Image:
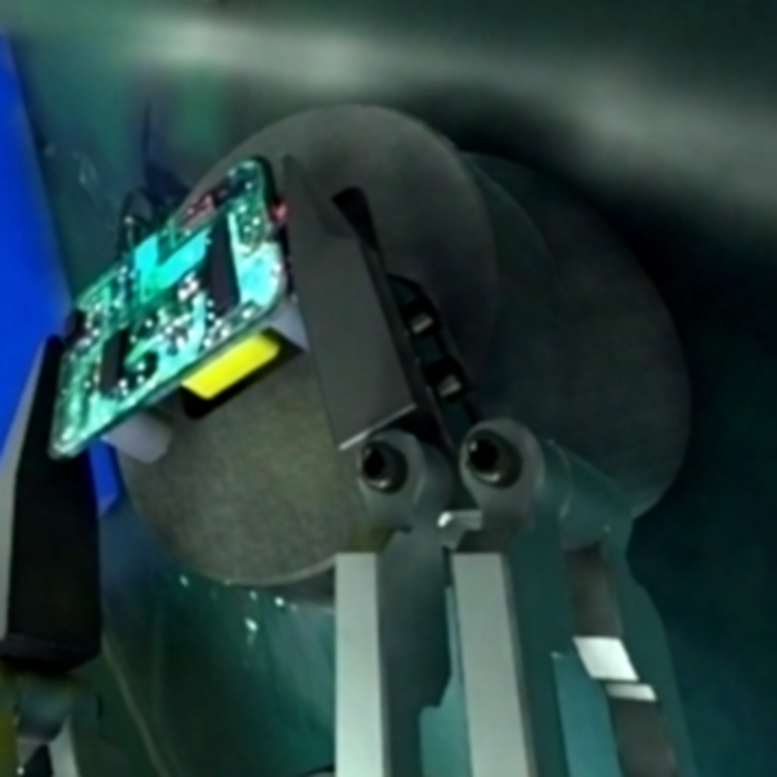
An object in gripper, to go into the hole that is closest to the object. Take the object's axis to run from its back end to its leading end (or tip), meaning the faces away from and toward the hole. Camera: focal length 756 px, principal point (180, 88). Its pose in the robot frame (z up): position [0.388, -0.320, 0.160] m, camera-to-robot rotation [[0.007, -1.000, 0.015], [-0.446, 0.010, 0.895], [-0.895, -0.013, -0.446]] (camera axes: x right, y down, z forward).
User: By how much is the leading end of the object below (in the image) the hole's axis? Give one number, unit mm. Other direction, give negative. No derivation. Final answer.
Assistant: 12.1
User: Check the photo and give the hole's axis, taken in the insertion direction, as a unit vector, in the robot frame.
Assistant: [-0.51, 0.11, -0.86]
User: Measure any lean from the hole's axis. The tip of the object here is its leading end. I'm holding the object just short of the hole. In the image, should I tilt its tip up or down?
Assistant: Up
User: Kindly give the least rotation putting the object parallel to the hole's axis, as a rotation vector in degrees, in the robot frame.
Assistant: [4, -5, -3]
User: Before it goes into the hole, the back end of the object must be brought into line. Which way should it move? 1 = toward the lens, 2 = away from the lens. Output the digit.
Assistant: 1
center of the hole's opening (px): (268, 305)
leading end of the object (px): (231, 351)
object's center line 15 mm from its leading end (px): (180, 317)
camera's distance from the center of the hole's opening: 17.2 cm
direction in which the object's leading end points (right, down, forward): [0.72, 0.59, 0.37]
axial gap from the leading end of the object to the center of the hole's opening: 5.0 mm
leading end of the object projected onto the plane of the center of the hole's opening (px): (248, 360)
